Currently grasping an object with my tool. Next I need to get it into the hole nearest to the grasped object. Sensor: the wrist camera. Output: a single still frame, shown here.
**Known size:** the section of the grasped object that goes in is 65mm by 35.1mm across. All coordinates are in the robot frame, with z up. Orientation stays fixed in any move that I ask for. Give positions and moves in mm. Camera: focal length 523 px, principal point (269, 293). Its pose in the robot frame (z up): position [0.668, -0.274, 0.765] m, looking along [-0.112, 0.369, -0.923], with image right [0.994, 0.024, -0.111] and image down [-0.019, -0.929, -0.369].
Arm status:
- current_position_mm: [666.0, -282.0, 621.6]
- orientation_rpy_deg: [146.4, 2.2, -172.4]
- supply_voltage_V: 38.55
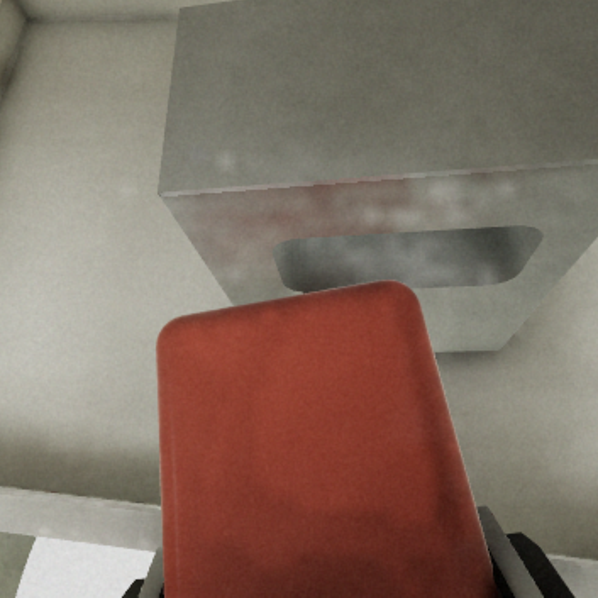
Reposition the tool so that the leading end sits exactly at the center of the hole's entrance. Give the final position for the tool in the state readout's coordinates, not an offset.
[696.3, -268.0, 621.2]
